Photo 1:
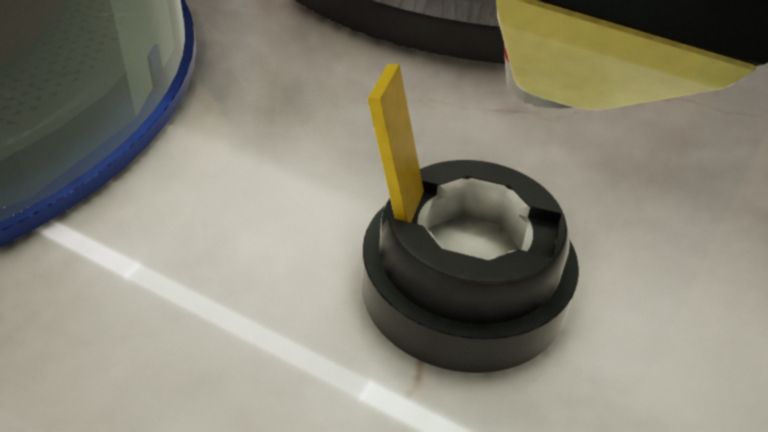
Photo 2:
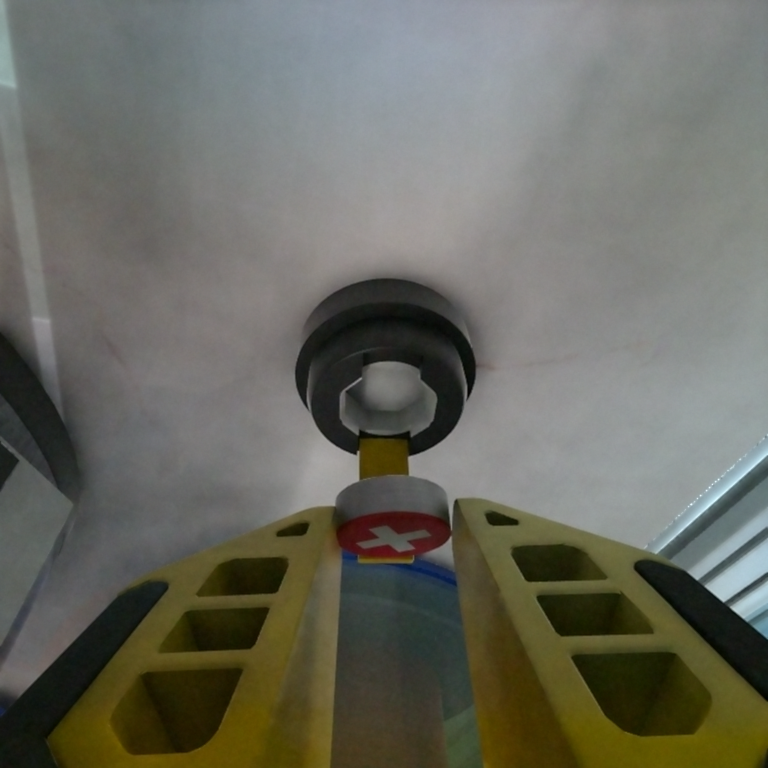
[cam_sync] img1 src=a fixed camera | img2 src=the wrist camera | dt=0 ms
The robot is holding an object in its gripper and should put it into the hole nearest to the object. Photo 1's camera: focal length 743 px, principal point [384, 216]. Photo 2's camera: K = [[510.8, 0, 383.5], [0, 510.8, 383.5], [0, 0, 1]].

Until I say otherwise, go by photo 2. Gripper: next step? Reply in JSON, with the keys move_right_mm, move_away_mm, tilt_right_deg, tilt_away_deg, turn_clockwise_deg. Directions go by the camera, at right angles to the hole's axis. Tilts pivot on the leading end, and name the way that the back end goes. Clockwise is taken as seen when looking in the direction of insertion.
{"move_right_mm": 0.7, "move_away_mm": 9.8, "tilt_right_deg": 1, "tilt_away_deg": -13, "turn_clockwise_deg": 0}
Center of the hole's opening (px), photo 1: [485, 217]
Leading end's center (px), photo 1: [564, 78]
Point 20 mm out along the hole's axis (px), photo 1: [498, 148]
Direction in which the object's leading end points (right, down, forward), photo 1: [0.18, 0.75, 0.64]
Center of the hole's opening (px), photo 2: [388, 403]
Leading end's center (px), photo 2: [391, 499]
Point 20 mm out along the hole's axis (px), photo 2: [391, 460]
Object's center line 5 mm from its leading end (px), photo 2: [392, 524]
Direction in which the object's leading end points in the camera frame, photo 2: [-0.04, -0.80, 0.59]
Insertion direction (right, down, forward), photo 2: [-0.04, -0.64, 0.76]
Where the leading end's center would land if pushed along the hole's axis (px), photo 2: [383, 375]
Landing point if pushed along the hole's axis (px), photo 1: [527, 221]
